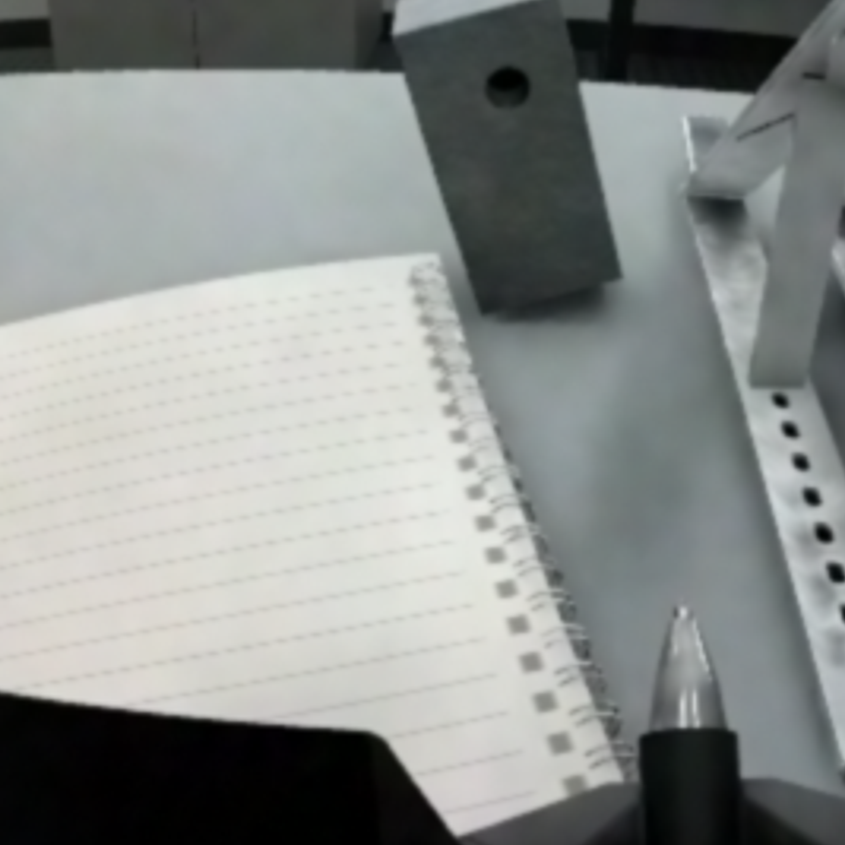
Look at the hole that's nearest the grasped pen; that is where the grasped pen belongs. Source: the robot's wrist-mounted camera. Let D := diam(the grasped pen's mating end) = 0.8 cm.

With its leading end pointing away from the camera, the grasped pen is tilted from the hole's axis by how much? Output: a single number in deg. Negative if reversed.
-17.0

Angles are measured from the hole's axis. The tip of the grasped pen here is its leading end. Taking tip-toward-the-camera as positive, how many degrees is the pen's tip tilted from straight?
17.0 degrees

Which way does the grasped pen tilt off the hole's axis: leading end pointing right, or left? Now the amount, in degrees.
Right, 11.7°

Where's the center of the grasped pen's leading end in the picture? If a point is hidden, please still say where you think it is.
[681, 599]

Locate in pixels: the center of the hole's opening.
[507, 88]

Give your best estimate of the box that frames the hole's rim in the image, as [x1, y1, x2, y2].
[485, 67, 530, 109]

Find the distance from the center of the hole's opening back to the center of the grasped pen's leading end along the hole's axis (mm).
164 mm

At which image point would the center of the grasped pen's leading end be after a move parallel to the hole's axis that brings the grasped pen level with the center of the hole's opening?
[544, 77]

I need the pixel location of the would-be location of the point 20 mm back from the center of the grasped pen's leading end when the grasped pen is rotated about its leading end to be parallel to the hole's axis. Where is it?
[723, 742]
